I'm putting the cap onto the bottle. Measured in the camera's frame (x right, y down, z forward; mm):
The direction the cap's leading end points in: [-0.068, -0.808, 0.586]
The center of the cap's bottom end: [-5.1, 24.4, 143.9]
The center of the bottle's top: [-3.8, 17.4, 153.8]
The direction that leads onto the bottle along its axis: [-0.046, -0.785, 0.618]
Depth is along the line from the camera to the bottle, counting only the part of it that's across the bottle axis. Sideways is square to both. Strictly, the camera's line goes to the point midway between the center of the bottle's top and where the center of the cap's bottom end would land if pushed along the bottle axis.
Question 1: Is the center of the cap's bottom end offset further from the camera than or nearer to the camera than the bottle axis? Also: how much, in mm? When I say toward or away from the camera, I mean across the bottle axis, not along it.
3.4 mm nearer
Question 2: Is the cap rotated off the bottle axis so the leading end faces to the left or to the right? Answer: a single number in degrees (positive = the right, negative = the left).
-1
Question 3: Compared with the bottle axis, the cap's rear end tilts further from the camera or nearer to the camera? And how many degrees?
2 degrees further
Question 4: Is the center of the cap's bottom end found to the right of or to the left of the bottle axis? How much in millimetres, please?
1.8 mm left
